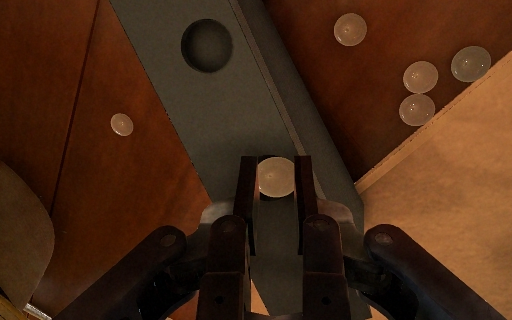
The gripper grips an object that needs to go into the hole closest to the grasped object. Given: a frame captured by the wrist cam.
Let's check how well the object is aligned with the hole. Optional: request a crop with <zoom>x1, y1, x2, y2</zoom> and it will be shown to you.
<zoom>210, 110, 320, 220</zoom>
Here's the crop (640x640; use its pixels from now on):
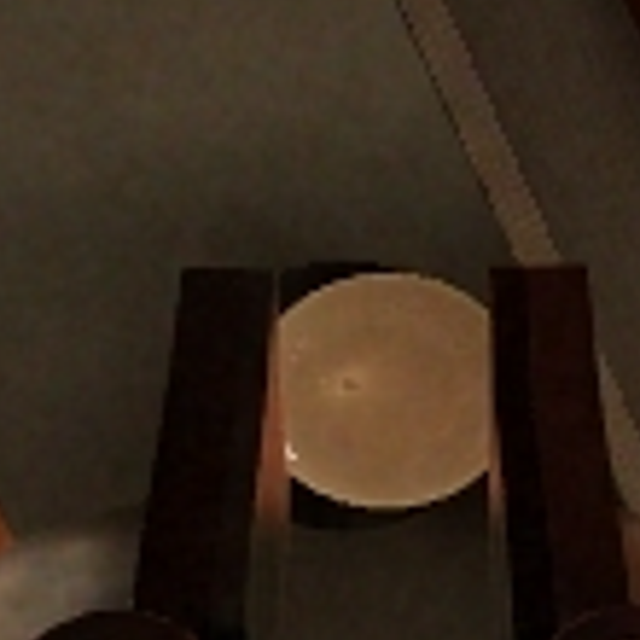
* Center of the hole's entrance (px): (343, 398)
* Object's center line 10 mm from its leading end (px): (384, 444)
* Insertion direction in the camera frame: [0.12, -0.26, 0.96]
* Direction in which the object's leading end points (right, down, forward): [0.06, -0.59, 0.81]
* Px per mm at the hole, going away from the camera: 12.2
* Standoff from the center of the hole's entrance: 5.3 mm
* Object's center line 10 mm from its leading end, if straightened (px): (376, 399)
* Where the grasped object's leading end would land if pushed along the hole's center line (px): (392, 339)
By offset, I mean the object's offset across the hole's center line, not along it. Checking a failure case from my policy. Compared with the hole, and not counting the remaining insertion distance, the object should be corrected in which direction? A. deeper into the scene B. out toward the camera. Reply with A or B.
A
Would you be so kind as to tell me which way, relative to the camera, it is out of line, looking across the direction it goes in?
Toward the camera
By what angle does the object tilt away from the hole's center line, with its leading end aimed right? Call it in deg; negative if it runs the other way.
-8
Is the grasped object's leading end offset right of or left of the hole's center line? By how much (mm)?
Right, 2.4 mm
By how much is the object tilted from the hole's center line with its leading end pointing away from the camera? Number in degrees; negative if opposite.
-20
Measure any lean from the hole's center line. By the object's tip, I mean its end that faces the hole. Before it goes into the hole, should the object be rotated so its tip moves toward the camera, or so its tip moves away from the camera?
It should be rotated so its tip moves away from the camera.
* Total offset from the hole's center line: 6.2 mm
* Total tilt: 21 degrees
